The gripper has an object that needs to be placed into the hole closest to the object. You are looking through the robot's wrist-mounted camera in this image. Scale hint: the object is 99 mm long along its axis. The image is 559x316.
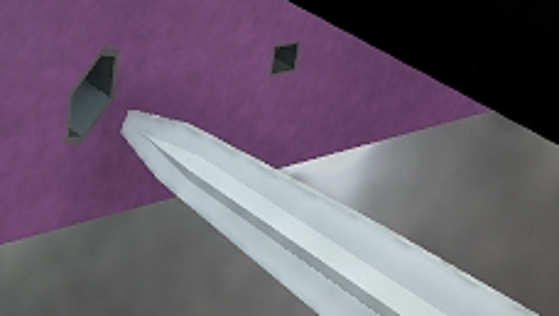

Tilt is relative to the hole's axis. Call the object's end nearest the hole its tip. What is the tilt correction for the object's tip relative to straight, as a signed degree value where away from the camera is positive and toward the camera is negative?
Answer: +4°
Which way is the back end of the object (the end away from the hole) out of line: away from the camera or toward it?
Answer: Away from the camera
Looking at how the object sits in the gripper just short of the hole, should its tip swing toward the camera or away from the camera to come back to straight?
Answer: Its tip should swing 4° away from the camera.
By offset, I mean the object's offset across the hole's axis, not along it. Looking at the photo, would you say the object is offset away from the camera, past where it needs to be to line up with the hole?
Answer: No
